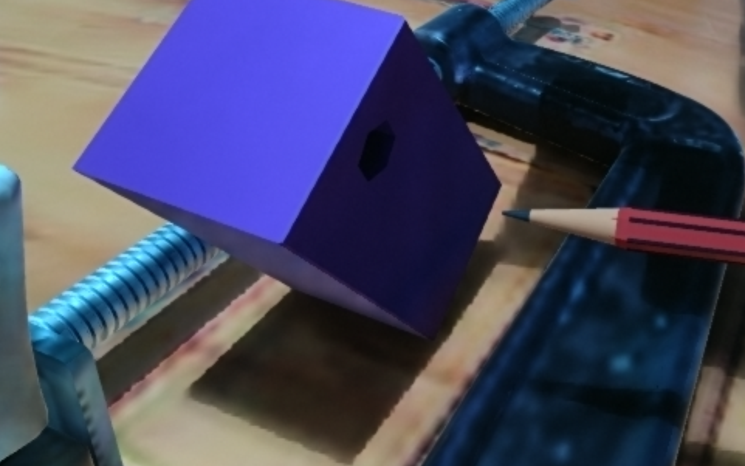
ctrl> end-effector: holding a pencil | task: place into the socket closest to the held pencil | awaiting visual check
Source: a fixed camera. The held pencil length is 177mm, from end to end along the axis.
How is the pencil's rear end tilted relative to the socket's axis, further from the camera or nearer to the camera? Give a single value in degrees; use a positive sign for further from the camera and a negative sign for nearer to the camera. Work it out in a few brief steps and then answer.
If it were straight, the pencil would be seen about 72° from end-on
It's seen about 77° from end-on
Its rear end leans 77 - 72 = 5° further from the camera, so its leading end points nearer to the camera
Answer: 5

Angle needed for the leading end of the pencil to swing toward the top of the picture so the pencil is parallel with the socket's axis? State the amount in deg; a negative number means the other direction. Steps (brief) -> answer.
Leading end at (502,212)
30 mm back along its center line: (676,234)
If it were straight, that would be at (669,266)
The difference has a component of 33.2 px toward the top of the picture
At about 6.15 px/mm, that's 33.2 / 6.15 = 5.4 mm
Its rear end leans asin(5.4 / 30) = 10° that way, so its leading end points toward the bottom of the picture
Answer: 10
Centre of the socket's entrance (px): (377,150)
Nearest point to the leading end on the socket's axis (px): (509,191)
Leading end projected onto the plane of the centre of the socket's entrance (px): (370,170)
